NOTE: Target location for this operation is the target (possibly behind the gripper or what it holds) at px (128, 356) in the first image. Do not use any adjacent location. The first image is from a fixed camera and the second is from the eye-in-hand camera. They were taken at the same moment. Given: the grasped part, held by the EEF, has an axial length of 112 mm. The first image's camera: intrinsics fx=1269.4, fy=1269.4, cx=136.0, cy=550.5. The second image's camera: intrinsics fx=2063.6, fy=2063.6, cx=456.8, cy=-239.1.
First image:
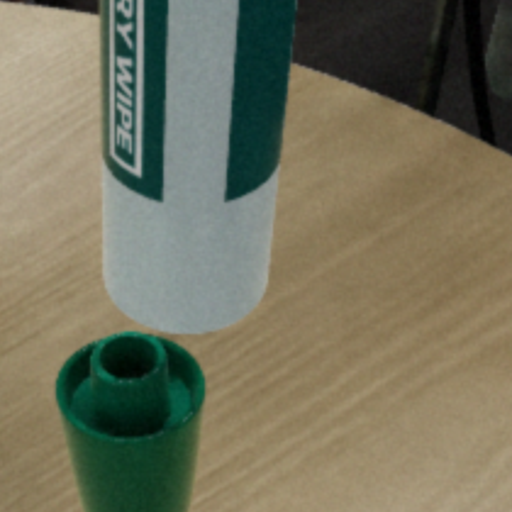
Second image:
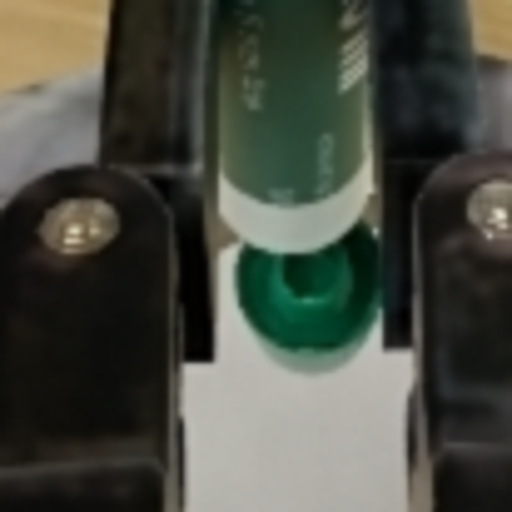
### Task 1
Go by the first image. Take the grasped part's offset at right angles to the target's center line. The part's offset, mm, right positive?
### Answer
6.9 mm
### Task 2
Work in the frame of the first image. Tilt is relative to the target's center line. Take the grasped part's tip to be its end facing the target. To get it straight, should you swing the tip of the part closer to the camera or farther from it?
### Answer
closer
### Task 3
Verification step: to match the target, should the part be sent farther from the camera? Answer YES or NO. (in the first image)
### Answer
YES
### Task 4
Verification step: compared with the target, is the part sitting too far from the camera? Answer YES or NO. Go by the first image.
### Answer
NO
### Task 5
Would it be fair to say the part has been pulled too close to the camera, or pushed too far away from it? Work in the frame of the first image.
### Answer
pulled
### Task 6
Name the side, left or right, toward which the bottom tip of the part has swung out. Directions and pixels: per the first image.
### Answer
left
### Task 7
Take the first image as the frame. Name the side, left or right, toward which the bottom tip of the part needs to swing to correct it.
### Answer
right
